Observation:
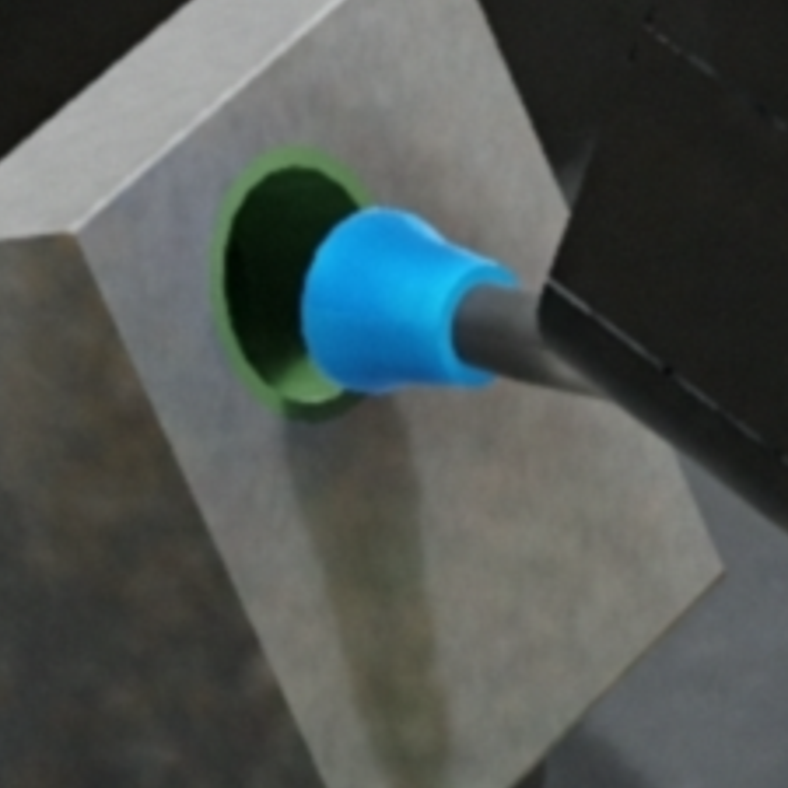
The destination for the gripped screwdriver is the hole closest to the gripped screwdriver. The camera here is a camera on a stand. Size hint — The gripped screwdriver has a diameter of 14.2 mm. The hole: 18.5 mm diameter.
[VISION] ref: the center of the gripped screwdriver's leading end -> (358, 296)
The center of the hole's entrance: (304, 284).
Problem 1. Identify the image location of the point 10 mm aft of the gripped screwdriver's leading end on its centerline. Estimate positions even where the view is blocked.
(449, 317)
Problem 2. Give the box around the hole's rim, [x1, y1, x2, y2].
[223, 167, 382, 401]
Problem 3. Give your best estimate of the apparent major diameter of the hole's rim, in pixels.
236
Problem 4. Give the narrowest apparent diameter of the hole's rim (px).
157
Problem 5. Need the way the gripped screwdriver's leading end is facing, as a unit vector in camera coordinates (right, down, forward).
[-0.70, -0.16, 0.69]
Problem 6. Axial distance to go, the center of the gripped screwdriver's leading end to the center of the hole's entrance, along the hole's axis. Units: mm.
4.9 mm
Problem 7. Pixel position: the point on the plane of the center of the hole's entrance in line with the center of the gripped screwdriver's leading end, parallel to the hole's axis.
(312, 301)
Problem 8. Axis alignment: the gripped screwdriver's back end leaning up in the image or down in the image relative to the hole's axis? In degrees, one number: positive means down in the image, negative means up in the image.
13
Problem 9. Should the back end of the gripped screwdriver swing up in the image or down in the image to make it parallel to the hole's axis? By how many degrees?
13° up
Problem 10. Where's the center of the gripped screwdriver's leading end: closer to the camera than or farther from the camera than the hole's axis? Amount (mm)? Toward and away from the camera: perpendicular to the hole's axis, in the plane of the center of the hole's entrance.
0.8 mm farther
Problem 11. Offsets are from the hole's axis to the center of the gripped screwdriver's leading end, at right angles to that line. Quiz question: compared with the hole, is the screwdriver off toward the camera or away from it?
Away from it
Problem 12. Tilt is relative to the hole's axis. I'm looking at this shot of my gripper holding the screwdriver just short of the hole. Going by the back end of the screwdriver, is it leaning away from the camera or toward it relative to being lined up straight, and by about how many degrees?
Toward the camera, 4°
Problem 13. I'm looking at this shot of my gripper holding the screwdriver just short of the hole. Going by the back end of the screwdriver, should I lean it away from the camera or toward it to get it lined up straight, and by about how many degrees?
Away from the camera, 4°
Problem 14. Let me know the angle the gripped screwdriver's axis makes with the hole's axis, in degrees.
14
